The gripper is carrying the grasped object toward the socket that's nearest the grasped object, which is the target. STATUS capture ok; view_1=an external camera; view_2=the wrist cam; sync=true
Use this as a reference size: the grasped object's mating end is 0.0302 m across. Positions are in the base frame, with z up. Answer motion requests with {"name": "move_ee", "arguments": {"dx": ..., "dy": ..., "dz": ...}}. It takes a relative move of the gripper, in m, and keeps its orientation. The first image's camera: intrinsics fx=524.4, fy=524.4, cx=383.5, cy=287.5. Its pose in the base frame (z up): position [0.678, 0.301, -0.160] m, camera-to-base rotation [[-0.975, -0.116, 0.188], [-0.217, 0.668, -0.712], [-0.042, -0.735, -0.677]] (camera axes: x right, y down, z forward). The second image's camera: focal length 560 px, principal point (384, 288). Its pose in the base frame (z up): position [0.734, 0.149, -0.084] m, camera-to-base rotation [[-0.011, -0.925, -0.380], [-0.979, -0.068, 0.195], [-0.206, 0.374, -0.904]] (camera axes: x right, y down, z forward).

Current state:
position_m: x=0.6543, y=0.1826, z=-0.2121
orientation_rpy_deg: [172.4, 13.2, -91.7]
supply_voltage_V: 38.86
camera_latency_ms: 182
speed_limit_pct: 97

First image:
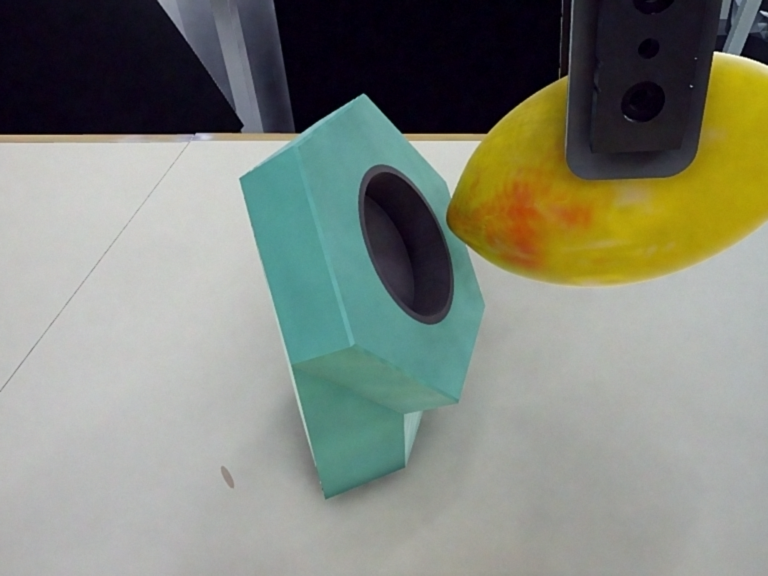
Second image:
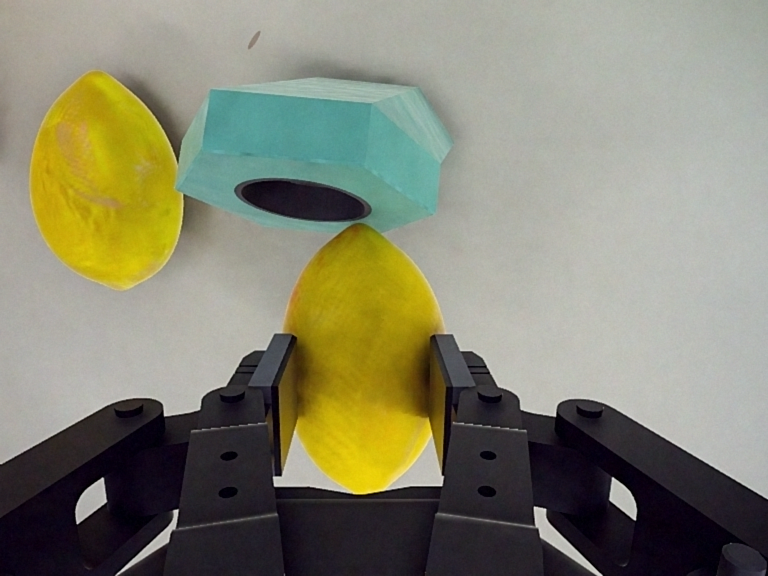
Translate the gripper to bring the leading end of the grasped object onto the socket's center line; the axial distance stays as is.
{"name": "move_ee", "arguments": {"dx": 0.0037, "dy": 0.0151, "dz": 0.0058}}
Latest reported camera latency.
182 ms
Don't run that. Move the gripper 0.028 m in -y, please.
{"name": "move_ee", "arguments": {"dx": 0.0000, "dy": -0.0280, "dz": 0.0000}}
